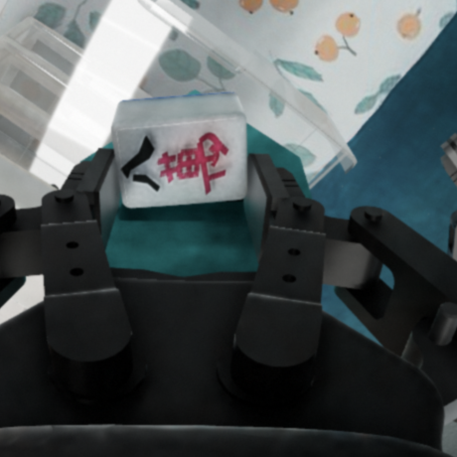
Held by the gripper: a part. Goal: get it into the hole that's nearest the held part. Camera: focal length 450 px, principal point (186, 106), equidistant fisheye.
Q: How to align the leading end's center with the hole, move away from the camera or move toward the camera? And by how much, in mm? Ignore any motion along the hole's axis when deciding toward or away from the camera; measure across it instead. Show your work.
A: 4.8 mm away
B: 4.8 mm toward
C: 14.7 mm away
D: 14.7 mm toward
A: Leading end at (184, 190), hole at (184, 198)
Gap along the axis ≈ 7.8 mm
Pushed straight in, it lands at (185, 206)
Its miss has a component of 7.8 px toward the camera
Scale that way ≈ 1.61 px/mm
Offset = 7.8 / 1.61 = 4.8 mm
Answer: A
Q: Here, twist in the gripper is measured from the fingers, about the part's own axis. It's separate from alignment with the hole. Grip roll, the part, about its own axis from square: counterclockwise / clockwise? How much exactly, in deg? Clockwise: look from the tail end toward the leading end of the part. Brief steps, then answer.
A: Across its leading end, its midline runs from (126, 194) to (242, 185)
Square in the fingers, that would run from (126, 192) to (242, 186)
So it's rolled about 2° counterclockwise
Answer: 2° counterclockwise
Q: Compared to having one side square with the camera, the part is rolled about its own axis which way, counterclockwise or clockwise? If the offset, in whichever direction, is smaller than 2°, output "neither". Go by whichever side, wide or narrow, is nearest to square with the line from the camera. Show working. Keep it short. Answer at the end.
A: Across its leading end, its midline runs from (126, 194) to (242, 185)
Square to the camera, that would run from (126, 194) to (242, 184)
So it's rolled about 1° clockwise
Answer: neither
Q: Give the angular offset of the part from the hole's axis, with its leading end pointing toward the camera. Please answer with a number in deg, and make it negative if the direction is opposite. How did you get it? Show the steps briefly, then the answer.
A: If it were straight, the part would be seen about 54° from end-on
It's seen about 57° from end-on
Its tail end leans 57 - 54 = 3° away from the camera, so its leading end points toward the camera
Answer: 3
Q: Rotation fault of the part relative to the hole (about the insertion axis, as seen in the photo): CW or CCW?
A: CCW
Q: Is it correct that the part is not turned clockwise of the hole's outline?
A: Yes
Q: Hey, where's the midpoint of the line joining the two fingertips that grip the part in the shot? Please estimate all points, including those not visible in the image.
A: (182, 182)
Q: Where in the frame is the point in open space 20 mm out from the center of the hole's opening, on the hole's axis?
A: (181, 155)
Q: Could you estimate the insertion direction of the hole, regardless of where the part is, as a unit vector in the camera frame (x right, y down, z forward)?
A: [0.05, 0.90, 0.43]
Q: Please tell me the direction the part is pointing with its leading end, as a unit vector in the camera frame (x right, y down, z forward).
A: [0.07, 0.92, 0.37]
